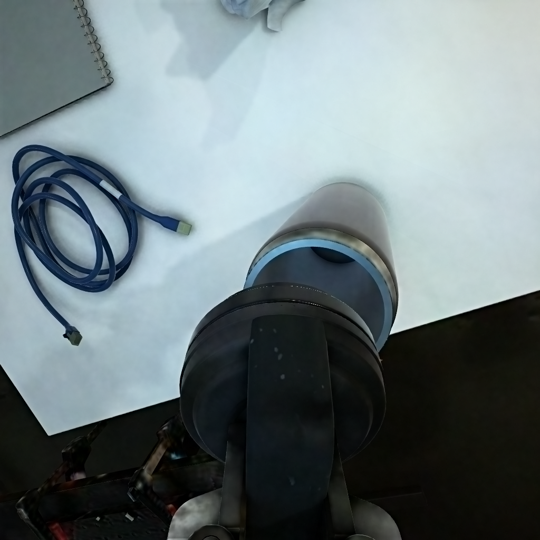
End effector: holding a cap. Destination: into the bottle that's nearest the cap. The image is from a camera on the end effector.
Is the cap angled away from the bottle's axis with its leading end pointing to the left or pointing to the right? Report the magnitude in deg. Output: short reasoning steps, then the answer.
Leading end at (281, 350)
50 mm back along its center line: (283, 457)
If it were straight, that would be at (248, 431)
The difference has a component of 41.8 px to the right
At about 3.2 px/mm, that's 41.8 / 3.2 = 13.1 mm
Its tail end leans asin(13.1 / 50) = 15° that way, so its leading end points to the left
So: 15 deg left
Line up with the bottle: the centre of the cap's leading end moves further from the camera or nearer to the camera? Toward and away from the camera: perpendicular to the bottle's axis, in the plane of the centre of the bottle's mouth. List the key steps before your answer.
Leading end at (281, 350), bottle at (314, 312)
Gap along the axis ≈ 39.9 mm
Pushed straight in, it lands at (297, 312)
Its miss has a component of 5.8 px further from the camera
Scale that way ≈ 1.74 px/mm
Offset = 5.8 / 1.74 = 3.3 mm
So: nearer
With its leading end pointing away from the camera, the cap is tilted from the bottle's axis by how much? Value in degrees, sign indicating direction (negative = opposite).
-7
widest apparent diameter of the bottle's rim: 137 px
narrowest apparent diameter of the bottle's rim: 122 px
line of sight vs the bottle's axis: 26 deg
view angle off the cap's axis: 42 deg
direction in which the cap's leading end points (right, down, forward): [0.01, -0.50, 0.86]
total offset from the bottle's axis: 8.7 mm
